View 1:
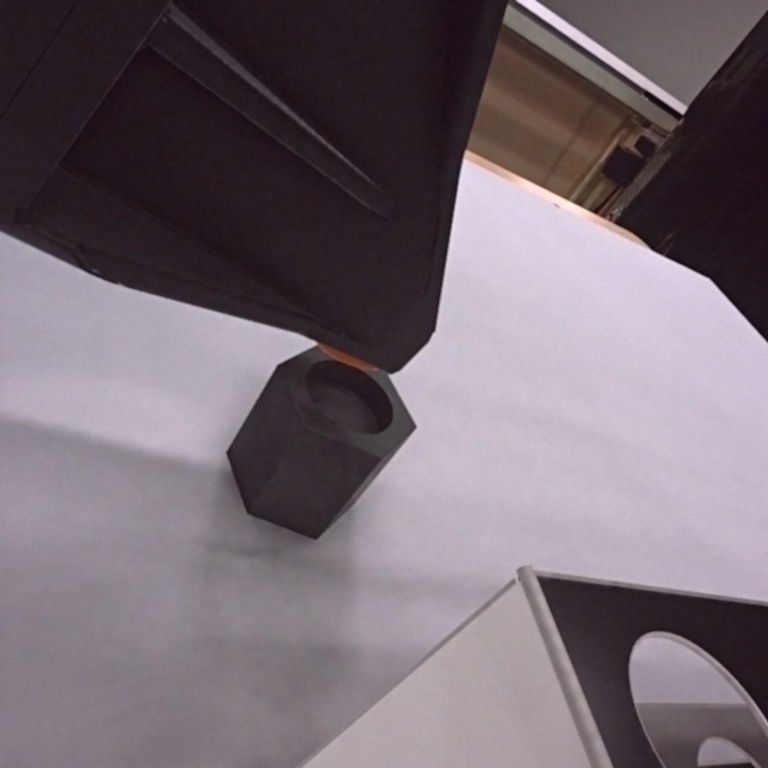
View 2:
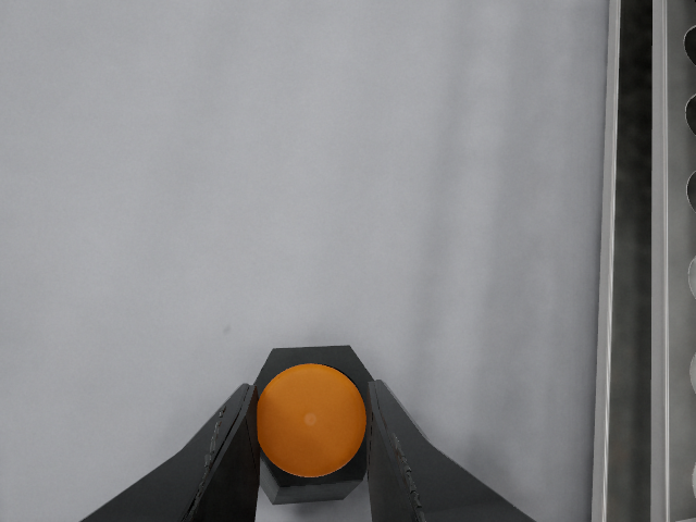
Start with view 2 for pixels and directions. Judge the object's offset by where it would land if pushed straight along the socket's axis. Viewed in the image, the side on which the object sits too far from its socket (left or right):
Left
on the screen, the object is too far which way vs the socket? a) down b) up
a
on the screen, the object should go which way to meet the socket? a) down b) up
b
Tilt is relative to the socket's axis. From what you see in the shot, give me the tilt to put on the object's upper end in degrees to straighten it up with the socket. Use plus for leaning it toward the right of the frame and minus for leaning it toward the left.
8°
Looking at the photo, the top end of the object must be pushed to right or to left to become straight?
right
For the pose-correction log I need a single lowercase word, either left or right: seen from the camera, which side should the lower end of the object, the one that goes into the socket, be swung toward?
left
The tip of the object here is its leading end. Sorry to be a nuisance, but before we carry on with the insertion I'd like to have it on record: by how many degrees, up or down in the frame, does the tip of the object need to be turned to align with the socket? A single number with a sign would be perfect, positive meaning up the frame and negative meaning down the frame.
-10°
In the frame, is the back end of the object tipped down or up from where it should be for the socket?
down
